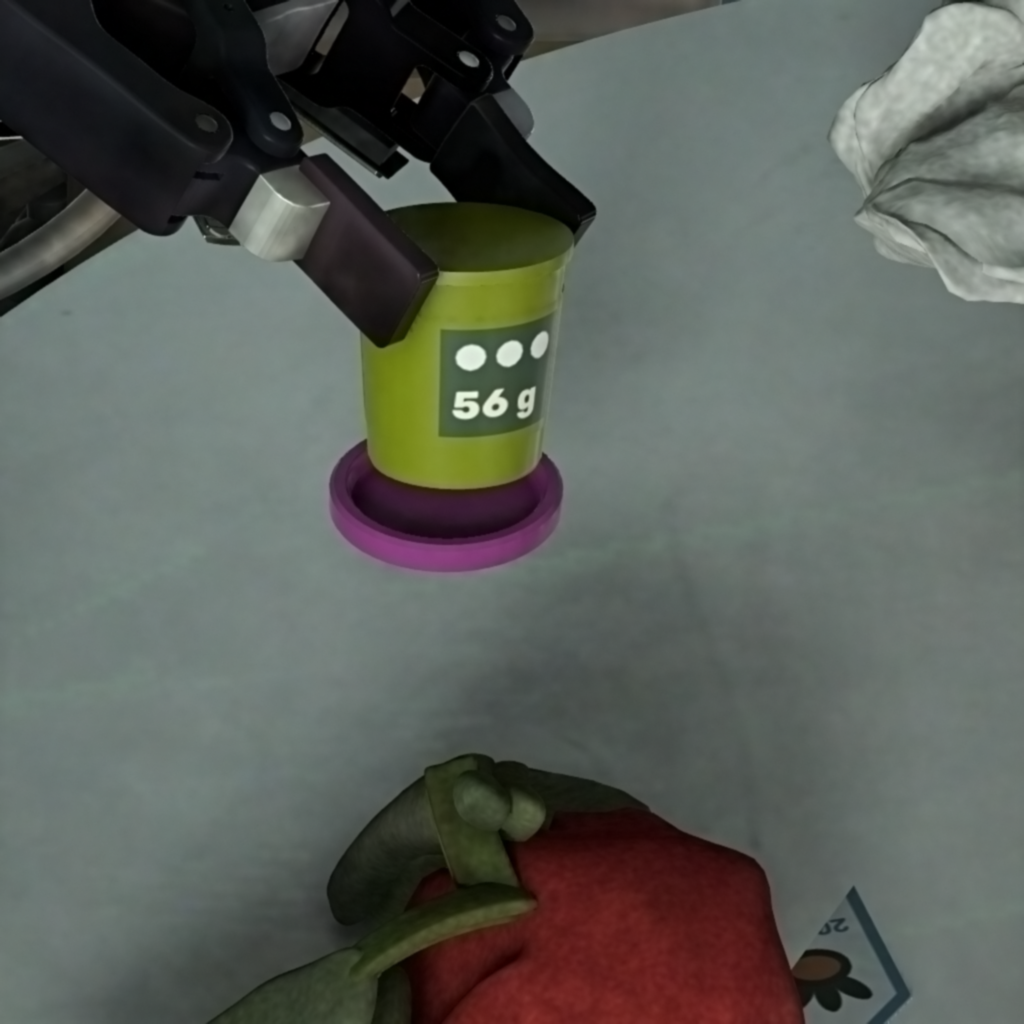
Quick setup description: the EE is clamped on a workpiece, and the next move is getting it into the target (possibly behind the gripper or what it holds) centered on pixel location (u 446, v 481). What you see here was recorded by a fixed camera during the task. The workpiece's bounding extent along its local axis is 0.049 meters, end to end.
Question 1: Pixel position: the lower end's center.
[454, 458]
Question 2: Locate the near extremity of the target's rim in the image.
[445, 537]
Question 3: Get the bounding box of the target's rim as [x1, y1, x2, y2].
[348, 428, 543, 536]
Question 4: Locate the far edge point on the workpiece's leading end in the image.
[455, 427]
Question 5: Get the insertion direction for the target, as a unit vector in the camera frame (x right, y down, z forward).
[-0.02, 0.83, 0.56]
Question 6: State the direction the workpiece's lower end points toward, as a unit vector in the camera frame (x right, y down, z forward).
[-0.02, 0.93, 0.38]
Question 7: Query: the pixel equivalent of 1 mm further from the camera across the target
2.6
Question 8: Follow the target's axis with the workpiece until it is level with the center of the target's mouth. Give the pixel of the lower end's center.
[454, 484]
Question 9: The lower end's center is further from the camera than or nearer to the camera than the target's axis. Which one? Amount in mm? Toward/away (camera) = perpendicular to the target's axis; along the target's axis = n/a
1.3 mm nearer
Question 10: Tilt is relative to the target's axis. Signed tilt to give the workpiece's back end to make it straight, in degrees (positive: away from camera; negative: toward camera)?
-11.9°
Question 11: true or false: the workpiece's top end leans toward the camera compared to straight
false
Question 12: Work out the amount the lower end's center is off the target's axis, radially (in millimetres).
2.2
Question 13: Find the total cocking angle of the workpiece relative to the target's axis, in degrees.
11.9
